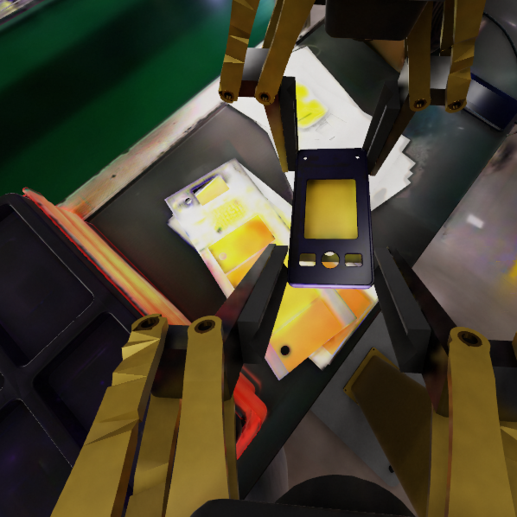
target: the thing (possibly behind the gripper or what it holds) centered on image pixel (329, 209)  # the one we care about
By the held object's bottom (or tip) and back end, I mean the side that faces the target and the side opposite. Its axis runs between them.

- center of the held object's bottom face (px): (330, 213)
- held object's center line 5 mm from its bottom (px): (330, 210)
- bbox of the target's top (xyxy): [296, 161, 361, 263]
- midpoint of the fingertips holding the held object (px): (330, 259)
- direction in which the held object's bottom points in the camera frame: [0.07, 0.38, 0.92]
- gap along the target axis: 1.16 cm
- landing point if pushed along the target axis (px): (329, 219)
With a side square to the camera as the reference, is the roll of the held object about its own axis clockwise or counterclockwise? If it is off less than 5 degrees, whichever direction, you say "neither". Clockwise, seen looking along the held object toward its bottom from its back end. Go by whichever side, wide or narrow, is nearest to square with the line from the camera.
neither
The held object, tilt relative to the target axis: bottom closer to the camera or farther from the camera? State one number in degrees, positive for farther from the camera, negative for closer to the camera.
-4
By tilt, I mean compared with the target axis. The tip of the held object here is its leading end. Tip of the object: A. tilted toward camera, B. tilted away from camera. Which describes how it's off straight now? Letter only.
A
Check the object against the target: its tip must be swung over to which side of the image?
Left
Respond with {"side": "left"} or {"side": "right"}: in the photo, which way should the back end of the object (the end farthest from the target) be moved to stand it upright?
{"side": "right"}
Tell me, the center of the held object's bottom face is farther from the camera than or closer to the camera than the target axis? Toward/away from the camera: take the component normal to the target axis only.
closer
